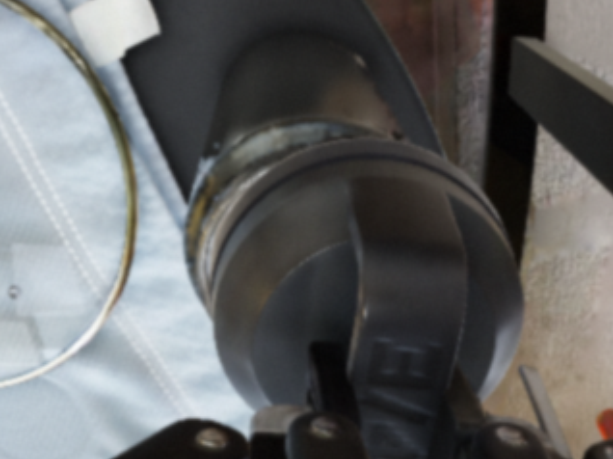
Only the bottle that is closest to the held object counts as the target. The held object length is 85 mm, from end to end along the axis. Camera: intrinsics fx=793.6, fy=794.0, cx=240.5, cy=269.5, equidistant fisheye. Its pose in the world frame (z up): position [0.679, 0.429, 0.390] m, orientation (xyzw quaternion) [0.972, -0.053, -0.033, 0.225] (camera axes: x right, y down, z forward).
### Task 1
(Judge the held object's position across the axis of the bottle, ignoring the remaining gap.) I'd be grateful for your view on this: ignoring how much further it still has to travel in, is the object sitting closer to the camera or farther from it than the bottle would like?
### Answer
closer

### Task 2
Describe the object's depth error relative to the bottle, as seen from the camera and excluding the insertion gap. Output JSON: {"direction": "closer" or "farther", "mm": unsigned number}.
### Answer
{"direction": "closer", "mm": 10.2}

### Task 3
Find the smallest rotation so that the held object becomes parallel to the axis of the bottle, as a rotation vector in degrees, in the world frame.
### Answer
[-1, 1, 0]

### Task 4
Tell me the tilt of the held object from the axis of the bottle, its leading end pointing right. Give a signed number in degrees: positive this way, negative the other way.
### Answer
1

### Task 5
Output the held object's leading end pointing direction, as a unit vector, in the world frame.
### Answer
[0.01, 0.01, -1.00]

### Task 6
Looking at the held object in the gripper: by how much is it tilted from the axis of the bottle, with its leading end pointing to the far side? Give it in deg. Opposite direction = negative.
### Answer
-1

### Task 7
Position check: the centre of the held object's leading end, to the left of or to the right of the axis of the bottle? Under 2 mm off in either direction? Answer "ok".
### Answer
Right

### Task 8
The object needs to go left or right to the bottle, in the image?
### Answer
Left

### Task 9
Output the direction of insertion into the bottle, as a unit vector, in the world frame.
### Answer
[0.00, 0.00, -1.00]

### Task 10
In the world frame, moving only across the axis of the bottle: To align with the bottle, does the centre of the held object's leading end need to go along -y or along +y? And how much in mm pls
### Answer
-y, 11.1 mm

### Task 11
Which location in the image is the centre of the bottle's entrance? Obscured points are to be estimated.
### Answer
[319, 273]

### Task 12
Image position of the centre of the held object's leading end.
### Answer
[355, 247]

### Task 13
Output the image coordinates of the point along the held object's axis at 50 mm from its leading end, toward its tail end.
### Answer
[372, 340]

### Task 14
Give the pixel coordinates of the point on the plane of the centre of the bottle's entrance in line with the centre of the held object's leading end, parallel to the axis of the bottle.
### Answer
[353, 236]

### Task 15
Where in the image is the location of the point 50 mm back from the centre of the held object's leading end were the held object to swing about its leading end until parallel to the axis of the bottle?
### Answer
[374, 337]

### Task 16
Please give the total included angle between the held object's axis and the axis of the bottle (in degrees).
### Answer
1°

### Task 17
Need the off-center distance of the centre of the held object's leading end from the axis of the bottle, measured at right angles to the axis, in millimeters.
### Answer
15.6 mm
